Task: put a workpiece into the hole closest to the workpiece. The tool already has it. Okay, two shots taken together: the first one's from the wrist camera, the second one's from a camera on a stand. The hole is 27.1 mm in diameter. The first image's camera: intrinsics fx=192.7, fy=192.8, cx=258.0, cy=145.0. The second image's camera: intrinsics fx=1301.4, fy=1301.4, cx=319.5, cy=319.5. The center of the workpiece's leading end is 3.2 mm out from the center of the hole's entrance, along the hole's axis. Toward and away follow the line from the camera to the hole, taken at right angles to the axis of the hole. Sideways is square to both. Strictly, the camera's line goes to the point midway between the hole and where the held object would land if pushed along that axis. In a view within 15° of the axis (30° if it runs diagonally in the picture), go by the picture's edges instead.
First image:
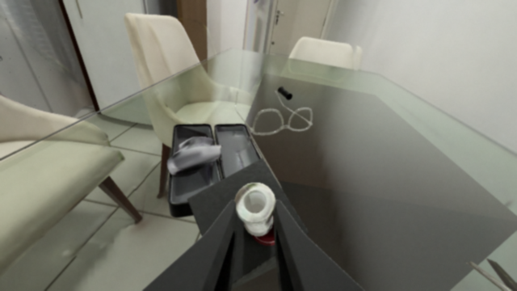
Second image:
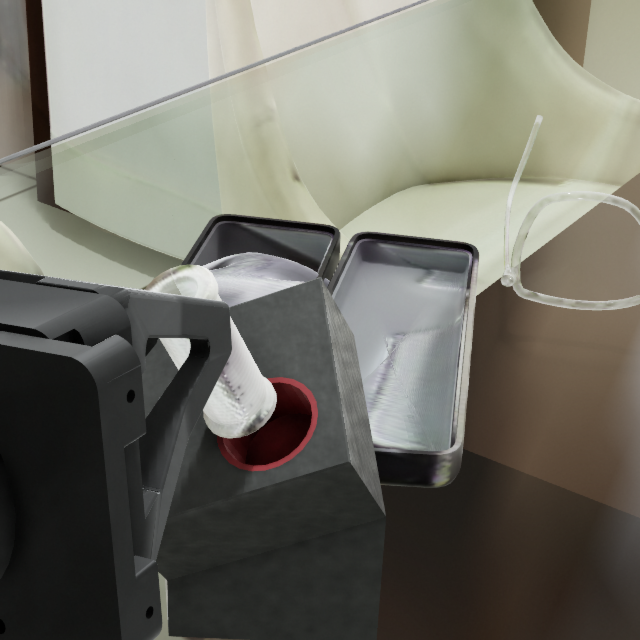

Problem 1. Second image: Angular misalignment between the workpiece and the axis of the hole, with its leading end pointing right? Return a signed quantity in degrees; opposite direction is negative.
-3.9

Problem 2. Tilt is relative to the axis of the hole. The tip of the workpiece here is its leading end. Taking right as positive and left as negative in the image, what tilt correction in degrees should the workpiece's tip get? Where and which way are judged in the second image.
3.9°

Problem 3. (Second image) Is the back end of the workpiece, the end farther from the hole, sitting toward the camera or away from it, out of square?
Away from it

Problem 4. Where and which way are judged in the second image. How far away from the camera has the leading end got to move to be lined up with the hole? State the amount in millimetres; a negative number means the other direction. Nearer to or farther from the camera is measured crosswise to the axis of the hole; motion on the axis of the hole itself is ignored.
-6.7

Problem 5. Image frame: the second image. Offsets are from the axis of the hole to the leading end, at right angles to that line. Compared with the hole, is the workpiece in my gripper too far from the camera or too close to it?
It's too far from the camera.
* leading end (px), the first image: (258,220)
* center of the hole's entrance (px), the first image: (268,222)
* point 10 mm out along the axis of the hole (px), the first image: (268,221)
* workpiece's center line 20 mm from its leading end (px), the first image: (256,214)
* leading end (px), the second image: (242,409)
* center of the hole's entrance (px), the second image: (266,423)
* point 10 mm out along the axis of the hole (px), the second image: (253,404)
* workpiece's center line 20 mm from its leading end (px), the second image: (216,365)
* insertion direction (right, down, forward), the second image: [0.34, 0.57, 0.75]
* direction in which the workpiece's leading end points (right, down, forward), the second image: [0.32, 0.65, 0.69]
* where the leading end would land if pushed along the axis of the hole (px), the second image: (246,415)
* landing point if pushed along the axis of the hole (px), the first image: (258,220)

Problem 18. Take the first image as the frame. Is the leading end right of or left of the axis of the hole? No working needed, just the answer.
left
